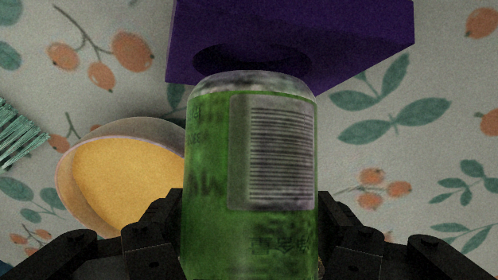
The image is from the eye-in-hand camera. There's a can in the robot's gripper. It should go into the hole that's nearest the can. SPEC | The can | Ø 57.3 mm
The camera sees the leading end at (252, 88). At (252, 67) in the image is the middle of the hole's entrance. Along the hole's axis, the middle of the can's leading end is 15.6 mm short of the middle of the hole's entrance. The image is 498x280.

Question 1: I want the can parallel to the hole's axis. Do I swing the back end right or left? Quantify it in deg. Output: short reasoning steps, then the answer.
Leading end at (252, 88)
50 mm back along its center line: (249, 200)
If it were straight, that would be at (249, 200)
The difference has a component of 1.0 px right
At about 2.32 px/mm, that's 1.0 / 2.32 = 0.4 mm
Its back end leans asin(0.4 / 50) = 0° that way
Answer: 0°
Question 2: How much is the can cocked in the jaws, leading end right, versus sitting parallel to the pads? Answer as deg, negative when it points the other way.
0
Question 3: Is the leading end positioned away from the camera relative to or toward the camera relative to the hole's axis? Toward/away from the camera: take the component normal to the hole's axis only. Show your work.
Leading end at (252, 88), hole at (252, 67)
Gap along the axis ≈ 15.6 mm
Pushed straight in, it lands at (253, 55)
Its miss has a component of 11.9 px toward the camera
Scale that way ≈ 0.79 px/mm
Offset = 11.9 / 0.79 = 15.1 mm
Answer: Toward
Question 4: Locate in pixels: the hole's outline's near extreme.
(252, 41)
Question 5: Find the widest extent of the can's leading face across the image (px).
113 px
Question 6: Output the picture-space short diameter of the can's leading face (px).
34 px
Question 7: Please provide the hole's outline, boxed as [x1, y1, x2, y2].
[192, 41, 312, 85]
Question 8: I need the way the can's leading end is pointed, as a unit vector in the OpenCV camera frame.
[0.02, -0.99, 0.13]
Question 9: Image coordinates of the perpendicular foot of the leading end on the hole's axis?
(251, 97)
